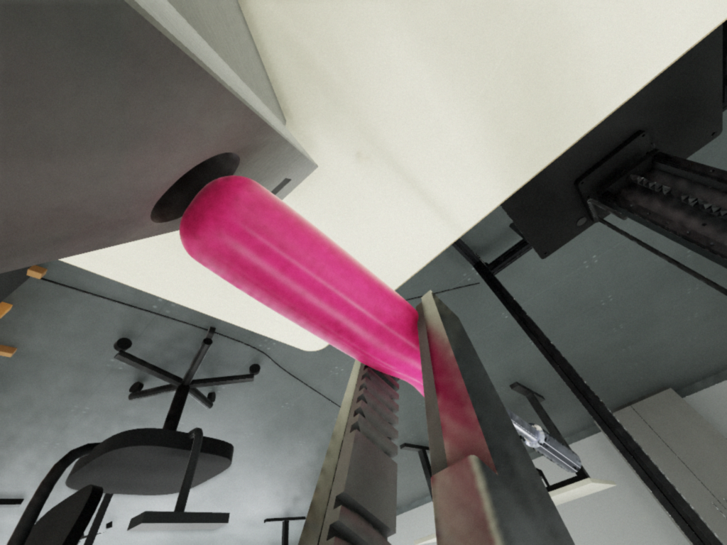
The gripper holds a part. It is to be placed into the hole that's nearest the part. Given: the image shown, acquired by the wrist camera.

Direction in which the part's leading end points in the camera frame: [-0.73, -0.57, -0.37]
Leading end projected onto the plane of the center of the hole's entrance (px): [187, 190]
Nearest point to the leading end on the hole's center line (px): [205, 195]
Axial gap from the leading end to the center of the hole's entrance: 1.9 mm
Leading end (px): [195, 197]

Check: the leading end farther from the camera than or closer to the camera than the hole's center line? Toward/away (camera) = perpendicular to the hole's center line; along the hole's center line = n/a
Closer
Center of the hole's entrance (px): [199, 188]
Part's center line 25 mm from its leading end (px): [294, 267]

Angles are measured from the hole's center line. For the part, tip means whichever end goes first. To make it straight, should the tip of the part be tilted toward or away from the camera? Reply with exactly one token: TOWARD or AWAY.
AWAY

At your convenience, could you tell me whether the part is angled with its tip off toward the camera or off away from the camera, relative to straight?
Toward

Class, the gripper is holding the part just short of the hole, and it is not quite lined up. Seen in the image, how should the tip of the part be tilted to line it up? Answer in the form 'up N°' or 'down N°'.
up 11°

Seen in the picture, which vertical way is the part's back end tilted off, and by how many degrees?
Up, 11°

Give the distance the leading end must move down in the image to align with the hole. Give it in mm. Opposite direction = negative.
-1.9

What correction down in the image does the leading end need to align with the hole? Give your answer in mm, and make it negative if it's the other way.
-1.9
